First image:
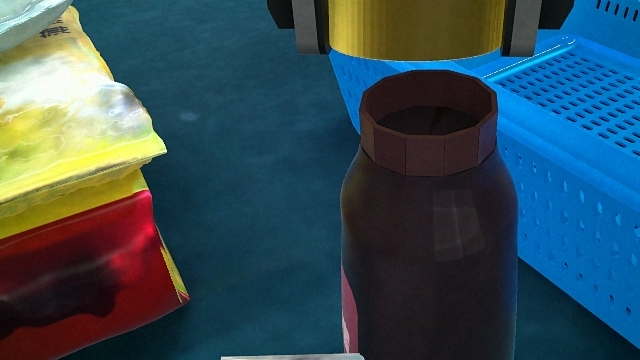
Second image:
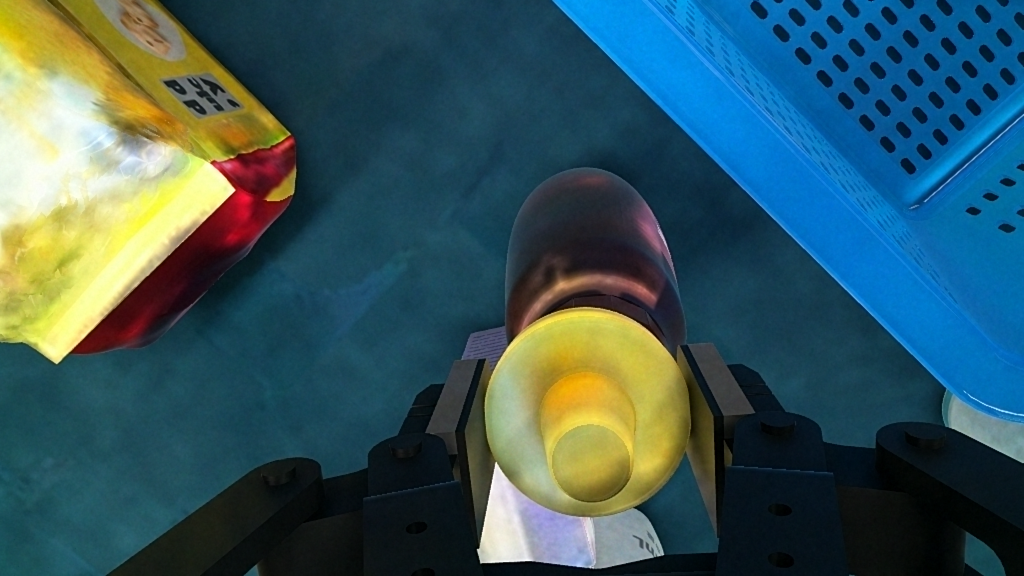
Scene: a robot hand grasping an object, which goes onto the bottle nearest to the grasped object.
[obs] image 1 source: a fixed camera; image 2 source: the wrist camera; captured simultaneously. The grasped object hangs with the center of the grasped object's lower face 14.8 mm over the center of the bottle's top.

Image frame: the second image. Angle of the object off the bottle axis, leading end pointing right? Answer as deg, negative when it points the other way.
-1
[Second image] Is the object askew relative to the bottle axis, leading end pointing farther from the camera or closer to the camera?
Farther
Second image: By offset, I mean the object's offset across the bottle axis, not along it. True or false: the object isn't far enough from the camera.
True
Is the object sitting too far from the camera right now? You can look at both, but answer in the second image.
No
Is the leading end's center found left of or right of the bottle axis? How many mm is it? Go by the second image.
3.5 mm left
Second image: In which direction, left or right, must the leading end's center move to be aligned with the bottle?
Right
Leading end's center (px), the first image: (414, 42)
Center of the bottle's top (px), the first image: (428, 101)
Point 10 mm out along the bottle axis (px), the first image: (428, 64)
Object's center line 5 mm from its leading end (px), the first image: (414, 21)
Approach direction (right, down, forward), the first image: [0.10, 0.79, 0.60]
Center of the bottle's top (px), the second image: (599, 379)
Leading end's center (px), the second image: (585, 401)
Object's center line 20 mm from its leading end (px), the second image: (587, 424)
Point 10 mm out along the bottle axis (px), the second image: (601, 398)
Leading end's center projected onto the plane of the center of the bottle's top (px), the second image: (584, 372)
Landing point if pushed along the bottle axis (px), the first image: (414, 97)
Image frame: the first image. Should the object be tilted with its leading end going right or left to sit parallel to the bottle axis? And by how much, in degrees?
2 deg right
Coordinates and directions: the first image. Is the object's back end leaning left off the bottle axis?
No
